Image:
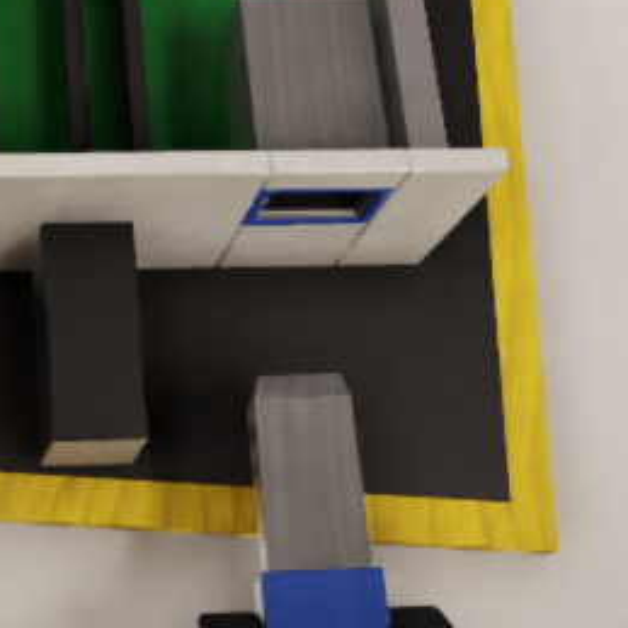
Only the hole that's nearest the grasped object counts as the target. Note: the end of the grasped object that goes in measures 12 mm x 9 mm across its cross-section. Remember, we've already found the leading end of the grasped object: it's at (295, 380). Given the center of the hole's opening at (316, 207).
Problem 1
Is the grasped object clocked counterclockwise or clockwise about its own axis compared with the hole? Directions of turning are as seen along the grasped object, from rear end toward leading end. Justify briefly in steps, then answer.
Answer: Across its leading end, its midline runs from (250, 382) to (340, 378)
Matched to the hole, that would run from (251, 381) to (339, 380)
So it's rolled about 8° counterclockwise
Answer: Counterclockwise
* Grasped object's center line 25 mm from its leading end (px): (318, 592)
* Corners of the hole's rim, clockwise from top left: (272, 194), (379, 193), (357, 220), (255, 222)
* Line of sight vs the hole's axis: 71°
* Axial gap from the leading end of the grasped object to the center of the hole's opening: 21.4 mm
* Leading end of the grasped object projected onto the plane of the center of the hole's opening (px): (276, 217)
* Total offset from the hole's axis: 5.6 mm
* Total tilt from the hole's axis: 1°
